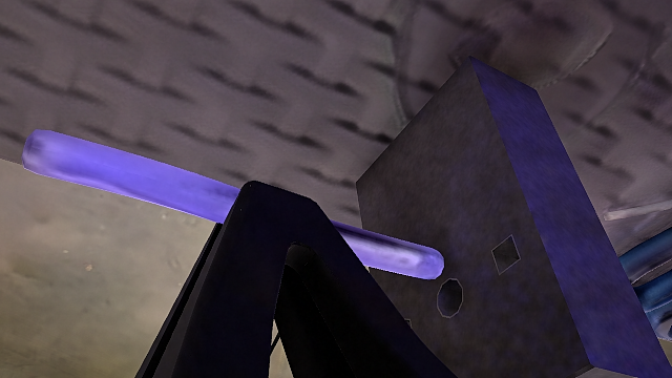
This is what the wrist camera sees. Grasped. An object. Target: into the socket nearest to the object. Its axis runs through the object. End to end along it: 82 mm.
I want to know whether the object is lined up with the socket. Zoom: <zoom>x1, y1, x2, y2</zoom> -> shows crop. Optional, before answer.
<zoom>310, 168, 520, 378</zoom>
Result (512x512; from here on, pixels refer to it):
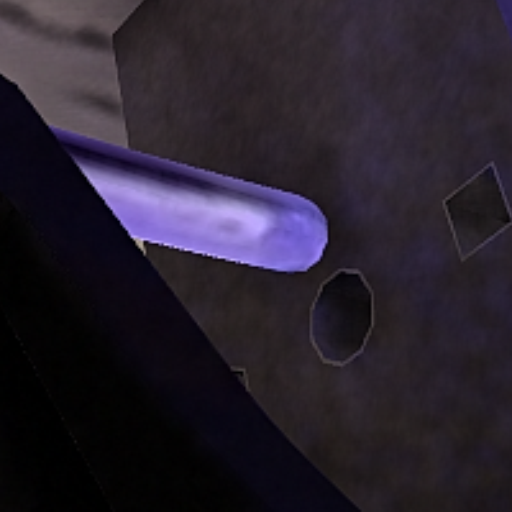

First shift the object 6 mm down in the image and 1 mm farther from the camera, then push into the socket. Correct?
No. Tilt the object's back end 4° farther from the camera, pivoting on its leading end. Then make that move, and guide it straight in.
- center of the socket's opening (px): [341, 316]
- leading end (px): [309, 239]
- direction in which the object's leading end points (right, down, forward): [0.81, 0.27, 0.51]

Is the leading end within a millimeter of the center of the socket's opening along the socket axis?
no
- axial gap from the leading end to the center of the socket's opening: 6 mm
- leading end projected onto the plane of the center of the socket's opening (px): [362, 255]
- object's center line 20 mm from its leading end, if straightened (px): [120, 181]
